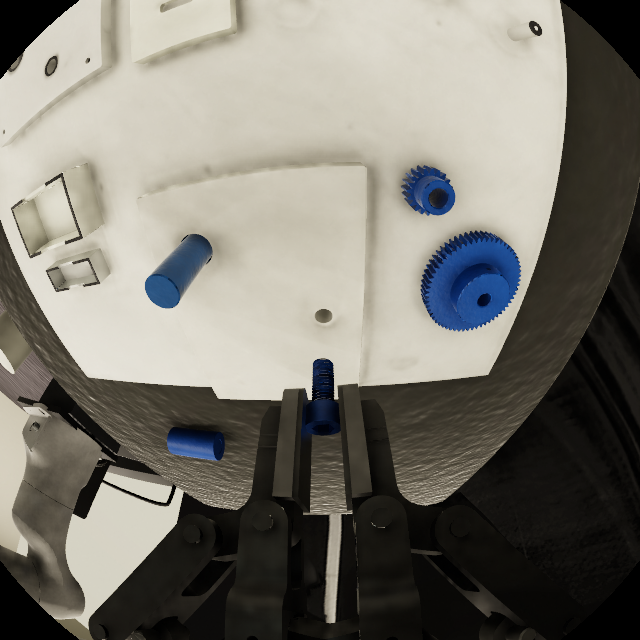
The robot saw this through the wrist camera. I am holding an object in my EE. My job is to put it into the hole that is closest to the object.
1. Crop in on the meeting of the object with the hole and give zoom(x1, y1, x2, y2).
zoom(190, 210, 440, 460)
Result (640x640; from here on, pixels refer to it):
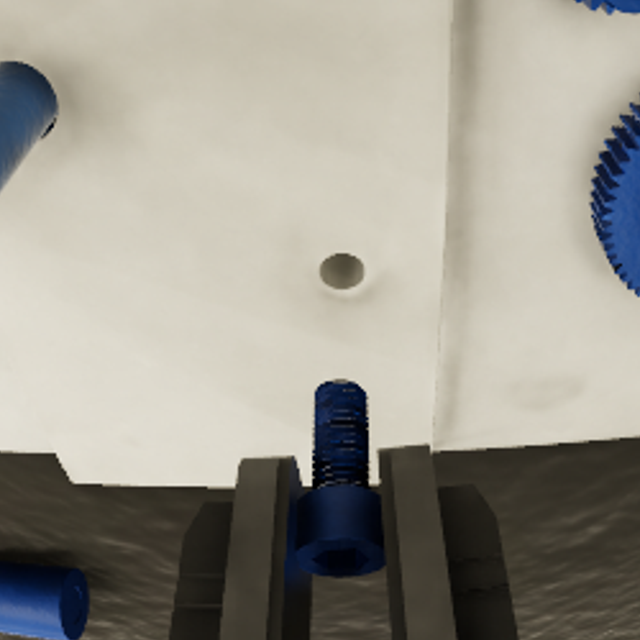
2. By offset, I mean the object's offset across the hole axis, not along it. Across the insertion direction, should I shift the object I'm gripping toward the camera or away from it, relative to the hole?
I should shift it away from the camera.
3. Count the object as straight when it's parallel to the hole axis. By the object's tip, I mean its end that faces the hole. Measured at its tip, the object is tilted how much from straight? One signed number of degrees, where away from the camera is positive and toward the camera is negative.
-4°
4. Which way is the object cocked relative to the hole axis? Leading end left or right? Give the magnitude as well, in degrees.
0 deg
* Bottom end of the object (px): [340, 394]
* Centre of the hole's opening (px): [342, 272]
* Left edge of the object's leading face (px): [313, 394]
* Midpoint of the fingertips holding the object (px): [341, 533]
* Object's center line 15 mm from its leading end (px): [341, 482]
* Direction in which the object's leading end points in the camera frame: [0.00, -0.68, 0.73]
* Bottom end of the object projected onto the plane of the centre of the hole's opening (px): [341, 229]
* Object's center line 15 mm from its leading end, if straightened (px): [340, 478]
